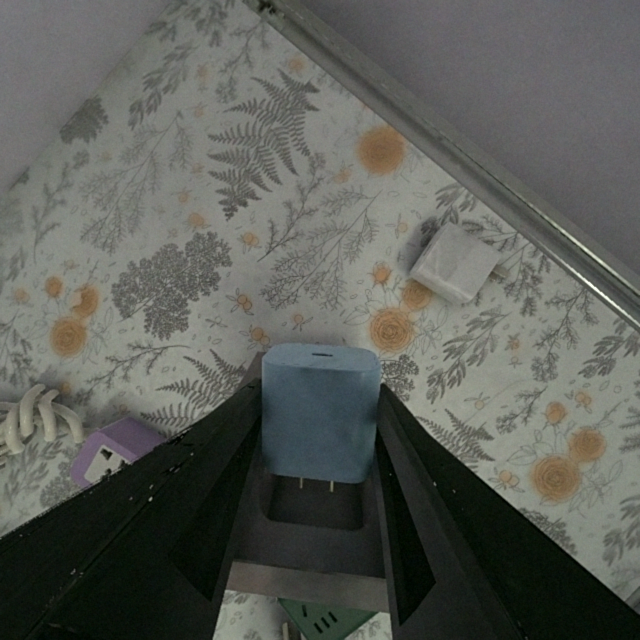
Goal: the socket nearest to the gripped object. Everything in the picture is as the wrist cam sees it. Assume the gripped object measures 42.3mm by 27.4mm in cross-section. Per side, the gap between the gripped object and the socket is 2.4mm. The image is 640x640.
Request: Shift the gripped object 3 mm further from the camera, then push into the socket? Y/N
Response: No. Tilt the gripped object's back end 18.1 deg nearer to the camera, pivoting on its leading end. Then make that move, and guide it straight in.
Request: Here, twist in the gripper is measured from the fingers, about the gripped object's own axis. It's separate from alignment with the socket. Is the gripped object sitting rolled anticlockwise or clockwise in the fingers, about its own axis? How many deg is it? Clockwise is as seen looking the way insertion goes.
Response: clockwise, 1.3 deg
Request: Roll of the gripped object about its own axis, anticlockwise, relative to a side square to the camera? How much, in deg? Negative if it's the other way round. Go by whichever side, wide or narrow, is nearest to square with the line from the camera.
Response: -3.8
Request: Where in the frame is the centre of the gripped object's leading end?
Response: (316, 485)
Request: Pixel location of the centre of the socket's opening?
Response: (316, 478)
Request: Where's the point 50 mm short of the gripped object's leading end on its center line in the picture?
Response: (321, 373)
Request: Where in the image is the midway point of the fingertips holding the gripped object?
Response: (320, 392)
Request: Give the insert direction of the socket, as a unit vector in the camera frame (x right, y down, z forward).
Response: [-0.03, 0.88, 0.47]
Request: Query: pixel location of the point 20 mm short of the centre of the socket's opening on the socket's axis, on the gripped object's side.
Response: (317, 450)
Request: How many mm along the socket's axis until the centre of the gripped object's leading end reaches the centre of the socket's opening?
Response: 1 mm
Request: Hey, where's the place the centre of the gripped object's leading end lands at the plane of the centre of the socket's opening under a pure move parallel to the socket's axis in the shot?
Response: (316, 486)
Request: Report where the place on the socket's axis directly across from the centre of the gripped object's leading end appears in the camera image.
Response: (316, 477)
